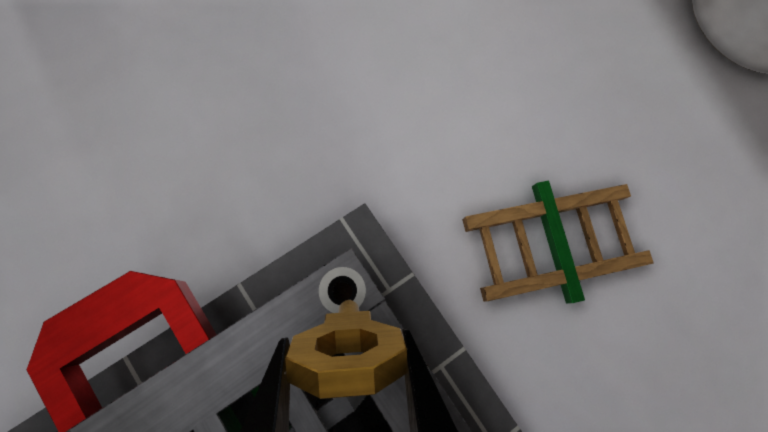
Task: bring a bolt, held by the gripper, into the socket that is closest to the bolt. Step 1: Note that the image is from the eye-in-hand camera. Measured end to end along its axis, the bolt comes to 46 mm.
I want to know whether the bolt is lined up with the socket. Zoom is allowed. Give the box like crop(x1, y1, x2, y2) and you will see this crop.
crop(300, 220, 420, 340)
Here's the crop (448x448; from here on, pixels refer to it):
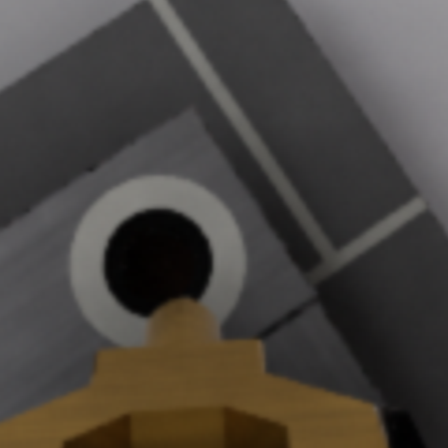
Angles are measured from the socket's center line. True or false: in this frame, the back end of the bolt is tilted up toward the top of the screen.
False
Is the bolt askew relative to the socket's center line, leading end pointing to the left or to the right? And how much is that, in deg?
Right, 1°
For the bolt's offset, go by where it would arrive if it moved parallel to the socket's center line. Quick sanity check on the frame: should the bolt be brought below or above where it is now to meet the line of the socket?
Above
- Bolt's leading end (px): (183,319)
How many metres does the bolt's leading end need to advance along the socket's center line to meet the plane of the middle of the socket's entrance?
Can't tell exactly when looking along the axis: roughly 0.0000 to 0.0130 m. A look from the side would settle it.
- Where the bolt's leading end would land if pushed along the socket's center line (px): (182,320)
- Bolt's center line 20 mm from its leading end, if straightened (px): (185,314)
